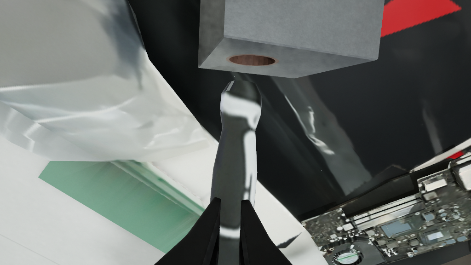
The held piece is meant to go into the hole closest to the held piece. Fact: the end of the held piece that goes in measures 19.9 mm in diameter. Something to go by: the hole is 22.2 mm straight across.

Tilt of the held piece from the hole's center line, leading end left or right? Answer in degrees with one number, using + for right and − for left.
1.5

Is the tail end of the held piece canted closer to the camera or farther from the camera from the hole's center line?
Closer
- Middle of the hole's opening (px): (252, 60)
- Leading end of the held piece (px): (242, 84)
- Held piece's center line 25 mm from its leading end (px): (238, 135)
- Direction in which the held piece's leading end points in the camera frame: [0.09, -0.99, 0.09]
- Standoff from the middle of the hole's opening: 11.7 mm
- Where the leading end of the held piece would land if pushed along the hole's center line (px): (244, 60)
